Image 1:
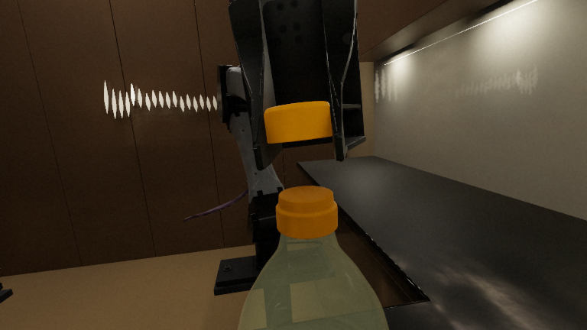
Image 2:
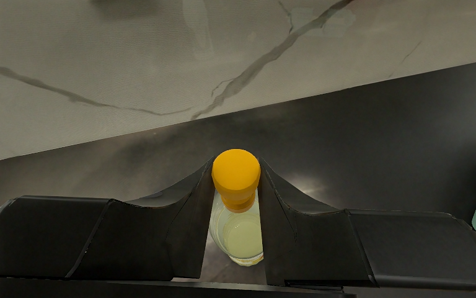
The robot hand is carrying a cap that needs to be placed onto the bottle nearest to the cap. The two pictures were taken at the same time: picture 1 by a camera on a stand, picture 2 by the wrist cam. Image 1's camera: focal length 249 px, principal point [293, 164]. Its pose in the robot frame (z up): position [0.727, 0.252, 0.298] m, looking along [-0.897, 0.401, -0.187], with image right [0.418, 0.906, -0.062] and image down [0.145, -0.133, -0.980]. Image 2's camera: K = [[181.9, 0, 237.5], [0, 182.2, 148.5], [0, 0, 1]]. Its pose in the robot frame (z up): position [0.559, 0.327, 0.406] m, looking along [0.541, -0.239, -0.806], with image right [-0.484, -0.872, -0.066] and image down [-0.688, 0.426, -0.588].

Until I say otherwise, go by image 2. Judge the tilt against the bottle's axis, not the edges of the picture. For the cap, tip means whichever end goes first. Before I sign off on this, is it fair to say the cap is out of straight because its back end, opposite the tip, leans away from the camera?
No
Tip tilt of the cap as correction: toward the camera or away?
As correction, the tip should be tilted 3° toward the camera.
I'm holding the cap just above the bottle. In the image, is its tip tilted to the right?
No
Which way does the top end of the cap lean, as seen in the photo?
Right
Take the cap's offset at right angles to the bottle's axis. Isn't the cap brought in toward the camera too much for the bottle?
Yes
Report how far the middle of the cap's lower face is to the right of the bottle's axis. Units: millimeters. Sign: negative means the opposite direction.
+0.6
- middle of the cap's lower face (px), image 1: [300, 139]
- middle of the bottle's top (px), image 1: [305, 192]
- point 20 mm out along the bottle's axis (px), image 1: [303, 153]
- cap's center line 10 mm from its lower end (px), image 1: [298, 118]
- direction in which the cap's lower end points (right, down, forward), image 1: [0.12, 0.98, 0.13]
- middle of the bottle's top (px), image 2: [237, 189]
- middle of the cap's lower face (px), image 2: [236, 178]
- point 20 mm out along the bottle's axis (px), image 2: [235, 178]
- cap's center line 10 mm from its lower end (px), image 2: [236, 172]
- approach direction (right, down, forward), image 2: [0.07, 0.59, 0.81]
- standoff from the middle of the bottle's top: 26.4 mm
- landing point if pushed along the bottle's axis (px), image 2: [238, 192]
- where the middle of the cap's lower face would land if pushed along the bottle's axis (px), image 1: [303, 190]
